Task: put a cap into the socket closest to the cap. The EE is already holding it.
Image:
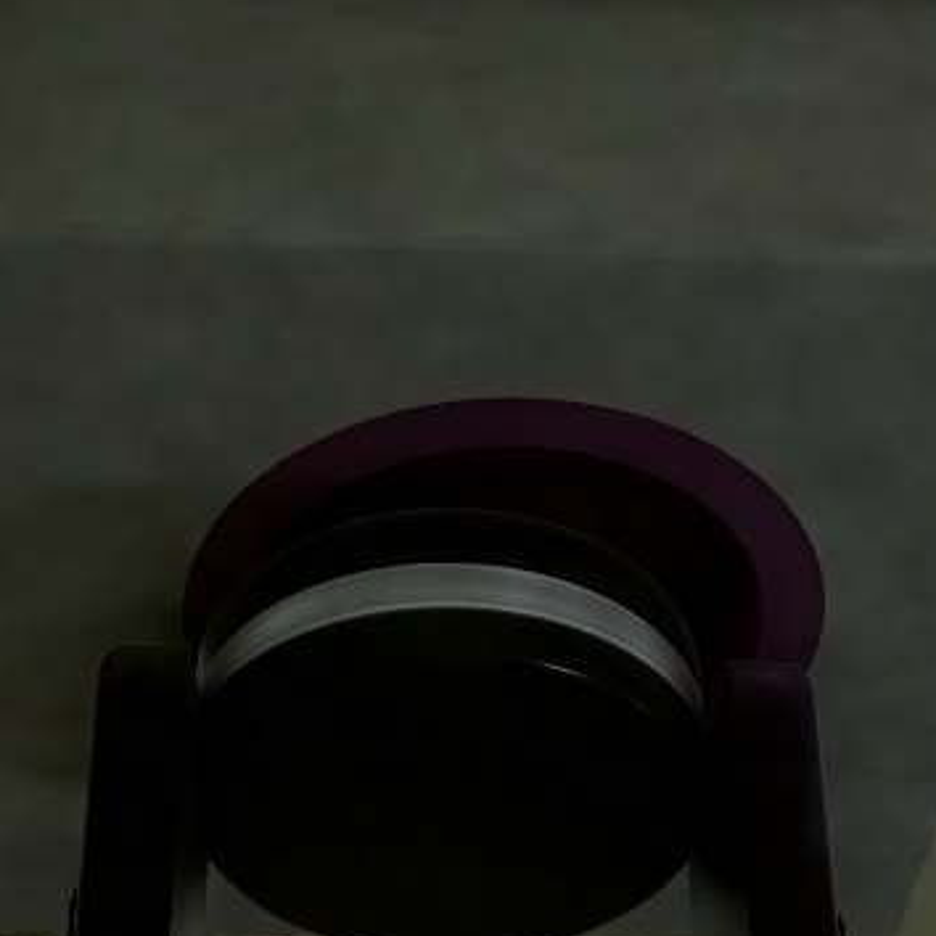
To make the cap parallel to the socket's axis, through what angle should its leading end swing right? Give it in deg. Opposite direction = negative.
-1
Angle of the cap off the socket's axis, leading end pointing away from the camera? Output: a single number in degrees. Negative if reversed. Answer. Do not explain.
1
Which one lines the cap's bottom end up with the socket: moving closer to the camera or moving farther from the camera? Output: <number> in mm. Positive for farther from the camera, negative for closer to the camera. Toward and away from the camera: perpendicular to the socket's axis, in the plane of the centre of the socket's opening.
-2.6
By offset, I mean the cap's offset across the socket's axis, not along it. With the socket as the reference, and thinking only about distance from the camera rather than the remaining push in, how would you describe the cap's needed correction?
Closer to the camera
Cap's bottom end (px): (448, 679)
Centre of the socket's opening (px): (503, 634)
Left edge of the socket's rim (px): (244, 639)
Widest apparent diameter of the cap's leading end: 500 px
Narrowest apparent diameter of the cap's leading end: 321 px
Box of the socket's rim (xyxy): [243, 447, 763, 788]
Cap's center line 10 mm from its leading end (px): (447, 779)
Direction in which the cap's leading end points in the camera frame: [0.00, -0.77, 0.64]
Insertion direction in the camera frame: [-0.01, -0.78, 0.63]
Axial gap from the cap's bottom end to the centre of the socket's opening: 2.4 mm
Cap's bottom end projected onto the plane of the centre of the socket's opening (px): (448, 656)
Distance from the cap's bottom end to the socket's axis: 5.2 mm
